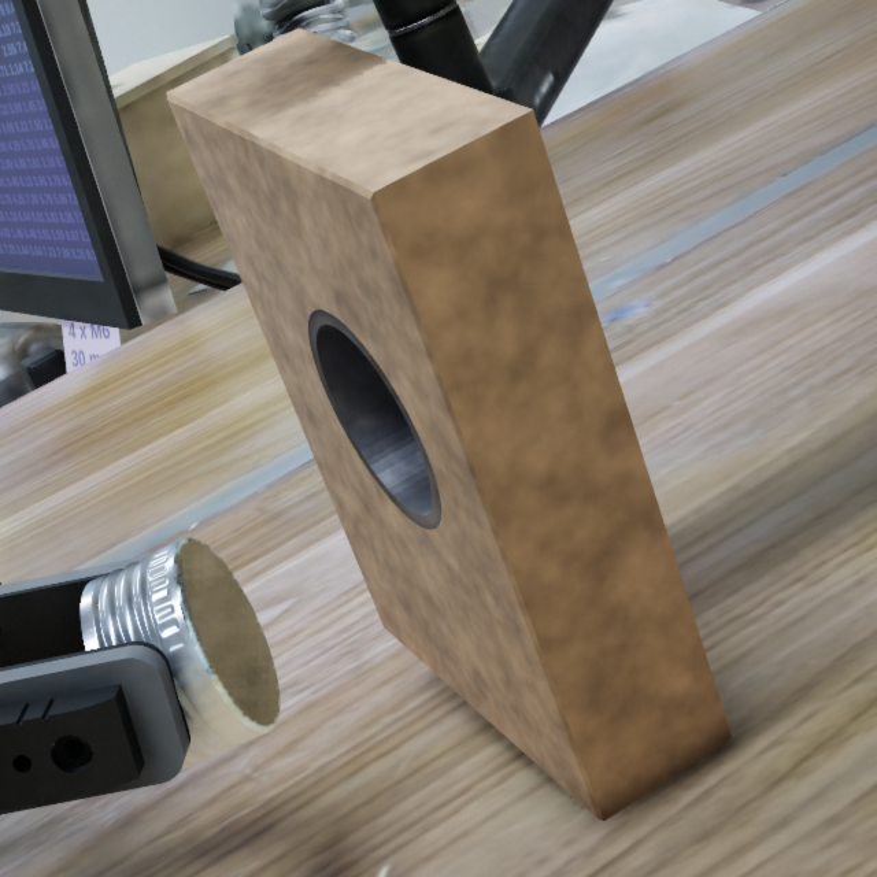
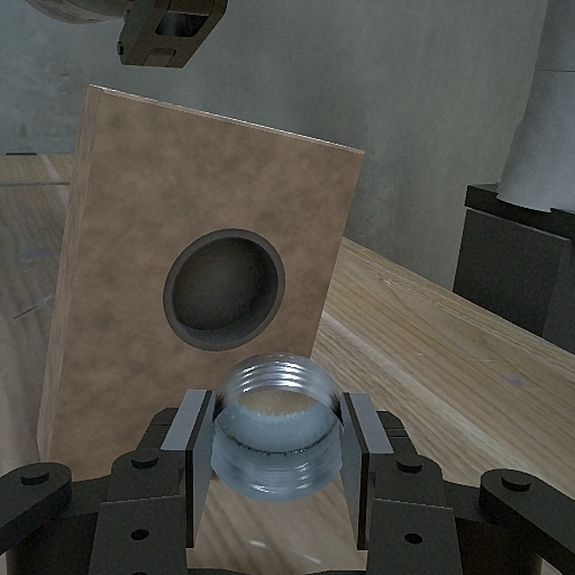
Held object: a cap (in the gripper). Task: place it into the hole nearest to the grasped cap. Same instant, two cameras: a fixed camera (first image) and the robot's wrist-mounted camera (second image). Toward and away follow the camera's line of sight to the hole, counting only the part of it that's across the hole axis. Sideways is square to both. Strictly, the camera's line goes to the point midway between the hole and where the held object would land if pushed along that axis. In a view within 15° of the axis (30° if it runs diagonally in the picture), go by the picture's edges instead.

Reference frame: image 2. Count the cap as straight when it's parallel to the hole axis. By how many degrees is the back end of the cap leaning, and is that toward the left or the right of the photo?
22°, toward the left.
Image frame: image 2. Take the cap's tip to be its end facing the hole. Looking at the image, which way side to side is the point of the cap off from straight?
Right
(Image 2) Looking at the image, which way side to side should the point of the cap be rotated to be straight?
Left
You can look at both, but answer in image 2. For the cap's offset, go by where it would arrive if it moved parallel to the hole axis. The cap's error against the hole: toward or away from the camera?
Away
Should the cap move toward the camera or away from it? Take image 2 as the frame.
toward
